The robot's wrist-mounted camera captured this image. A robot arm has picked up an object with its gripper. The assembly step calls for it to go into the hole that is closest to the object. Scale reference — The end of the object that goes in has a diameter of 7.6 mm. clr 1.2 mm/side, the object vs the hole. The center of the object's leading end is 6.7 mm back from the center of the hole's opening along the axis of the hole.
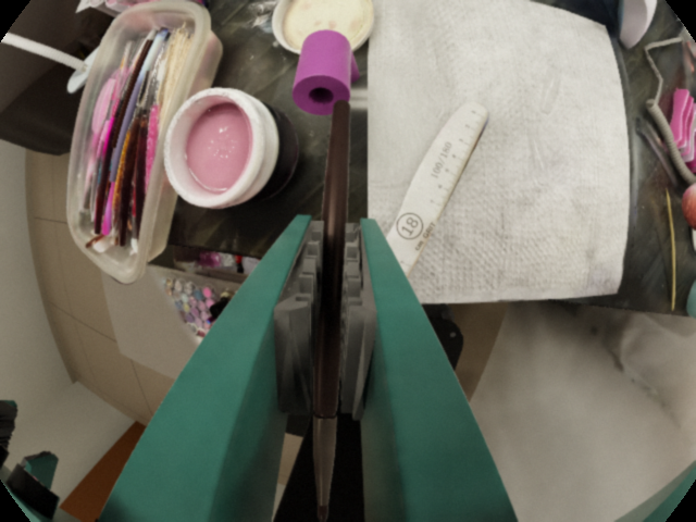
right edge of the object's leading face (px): (350, 103)
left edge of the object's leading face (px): (333, 102)
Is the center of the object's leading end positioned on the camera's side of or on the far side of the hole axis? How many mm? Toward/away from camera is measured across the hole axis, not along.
camera's side, 3.2 mm
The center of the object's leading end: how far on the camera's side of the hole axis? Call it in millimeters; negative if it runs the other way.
3.2
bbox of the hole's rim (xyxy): [308, 87, 333, 105]
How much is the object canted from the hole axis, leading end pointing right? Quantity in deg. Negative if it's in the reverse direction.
1
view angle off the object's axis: 49°
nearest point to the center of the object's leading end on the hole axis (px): (319, 107)
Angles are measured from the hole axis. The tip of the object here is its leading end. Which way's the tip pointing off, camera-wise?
Toward the camera.
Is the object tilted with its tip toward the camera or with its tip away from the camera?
It's tilted 6° with its tip toward the camera.
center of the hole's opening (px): (321, 96)
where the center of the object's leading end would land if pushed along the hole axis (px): (342, 91)
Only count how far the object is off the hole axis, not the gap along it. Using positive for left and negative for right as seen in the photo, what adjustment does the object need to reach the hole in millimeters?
+8.3 mm
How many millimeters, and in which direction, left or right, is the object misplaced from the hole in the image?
8.3 mm, right
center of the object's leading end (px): (342, 103)
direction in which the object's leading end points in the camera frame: [0.05, -0.99, 0.15]
